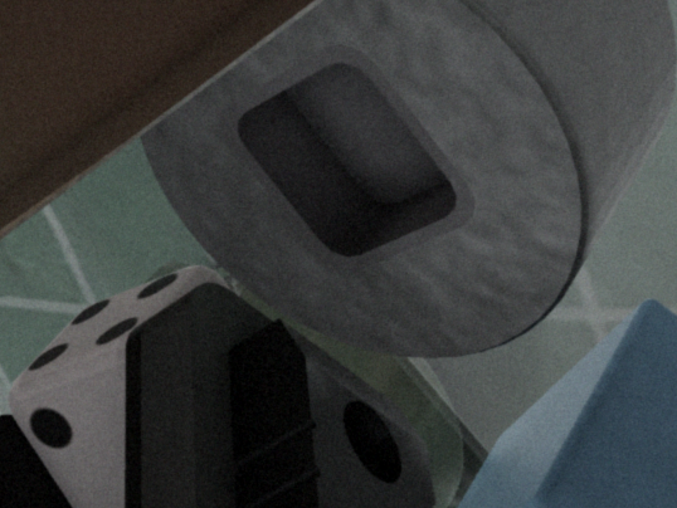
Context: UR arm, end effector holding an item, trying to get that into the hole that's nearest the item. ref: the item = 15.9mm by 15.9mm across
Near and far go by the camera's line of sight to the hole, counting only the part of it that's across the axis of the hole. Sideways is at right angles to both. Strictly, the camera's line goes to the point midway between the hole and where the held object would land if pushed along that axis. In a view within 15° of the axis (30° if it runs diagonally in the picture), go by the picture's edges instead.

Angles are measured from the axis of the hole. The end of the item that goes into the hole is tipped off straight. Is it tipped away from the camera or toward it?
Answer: away
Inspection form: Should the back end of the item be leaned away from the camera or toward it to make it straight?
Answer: The back end should be leaned 13° away from the camera.
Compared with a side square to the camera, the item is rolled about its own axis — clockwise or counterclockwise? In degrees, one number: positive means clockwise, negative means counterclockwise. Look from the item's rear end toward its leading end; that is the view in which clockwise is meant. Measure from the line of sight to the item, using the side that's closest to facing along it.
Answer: +25
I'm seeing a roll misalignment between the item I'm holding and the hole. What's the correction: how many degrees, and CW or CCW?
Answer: 7° CCW
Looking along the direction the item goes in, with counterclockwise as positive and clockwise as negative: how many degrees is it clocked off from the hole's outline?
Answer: -7°
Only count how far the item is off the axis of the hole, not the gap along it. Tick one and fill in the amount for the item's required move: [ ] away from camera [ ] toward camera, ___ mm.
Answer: Away from camera, 1.9 mm
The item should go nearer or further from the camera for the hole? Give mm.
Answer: Further, 1.9 mm.
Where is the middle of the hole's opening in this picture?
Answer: (344, 164)
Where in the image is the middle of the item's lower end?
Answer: (192, 352)
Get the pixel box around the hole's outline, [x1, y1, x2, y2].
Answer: [225, 52, 469, 264]
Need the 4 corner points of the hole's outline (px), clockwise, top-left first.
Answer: (225, 123), (350, 52), (469, 207), (338, 264)
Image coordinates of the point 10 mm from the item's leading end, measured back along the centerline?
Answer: (142, 414)
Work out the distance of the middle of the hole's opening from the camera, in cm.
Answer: 16.7 cm
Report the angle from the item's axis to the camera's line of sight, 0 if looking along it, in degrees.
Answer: 40
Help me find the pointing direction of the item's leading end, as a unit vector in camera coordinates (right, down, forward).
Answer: [0.38, -0.49, 0.79]
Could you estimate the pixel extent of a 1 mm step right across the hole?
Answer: 10.2
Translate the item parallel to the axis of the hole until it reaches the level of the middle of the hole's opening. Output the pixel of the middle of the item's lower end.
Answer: (353, 153)
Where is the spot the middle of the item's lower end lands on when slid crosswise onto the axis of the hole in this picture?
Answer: (184, 362)
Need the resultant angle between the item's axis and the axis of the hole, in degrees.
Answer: 13
